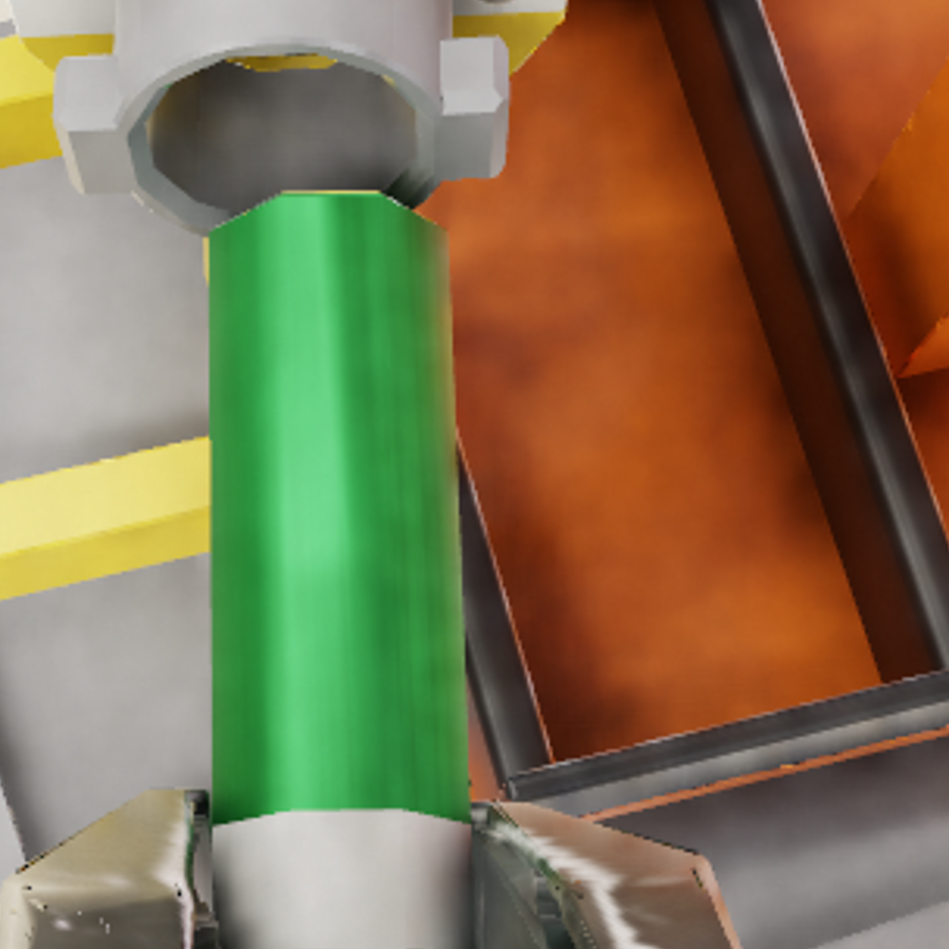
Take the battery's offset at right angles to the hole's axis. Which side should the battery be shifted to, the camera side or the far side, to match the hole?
The camera side, 4.7 mm.
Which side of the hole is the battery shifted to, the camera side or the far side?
The far side, 4.7 mm.
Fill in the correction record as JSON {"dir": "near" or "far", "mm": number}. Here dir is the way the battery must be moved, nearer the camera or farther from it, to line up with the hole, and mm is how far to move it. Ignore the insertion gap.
{"dir": "near", "mm": 4.7}
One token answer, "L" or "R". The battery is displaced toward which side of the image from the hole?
R
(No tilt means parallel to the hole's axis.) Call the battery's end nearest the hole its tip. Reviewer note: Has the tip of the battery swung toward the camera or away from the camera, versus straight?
The tip has swung 5° toward the camera.
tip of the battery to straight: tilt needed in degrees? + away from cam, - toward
+5°
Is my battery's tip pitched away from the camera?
No.
